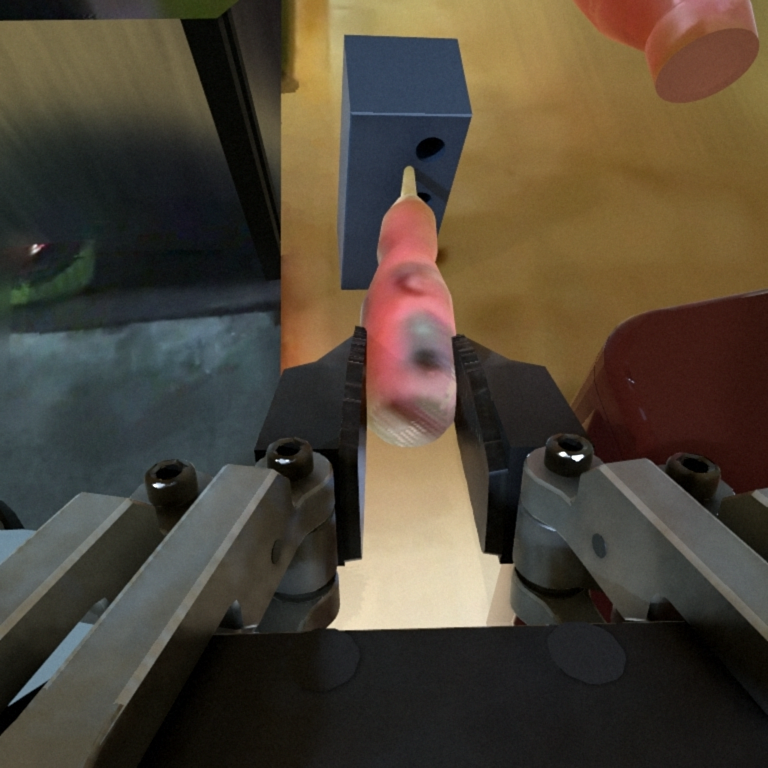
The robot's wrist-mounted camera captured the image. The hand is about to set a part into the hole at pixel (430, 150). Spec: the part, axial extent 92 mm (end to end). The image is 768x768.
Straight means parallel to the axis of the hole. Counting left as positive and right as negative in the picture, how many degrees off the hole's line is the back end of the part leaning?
3°
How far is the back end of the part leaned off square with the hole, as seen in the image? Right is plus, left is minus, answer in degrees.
-3°
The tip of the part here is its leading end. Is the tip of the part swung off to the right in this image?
Yes.
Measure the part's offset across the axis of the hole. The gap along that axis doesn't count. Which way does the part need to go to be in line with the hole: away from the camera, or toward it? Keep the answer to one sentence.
It needs to go toward the camera.
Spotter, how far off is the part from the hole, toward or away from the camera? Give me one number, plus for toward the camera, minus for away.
-5.1 mm
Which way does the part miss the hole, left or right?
left
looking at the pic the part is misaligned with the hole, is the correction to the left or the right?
to the right
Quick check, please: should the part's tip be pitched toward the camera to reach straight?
Yes
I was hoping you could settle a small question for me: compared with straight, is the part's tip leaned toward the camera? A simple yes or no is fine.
No
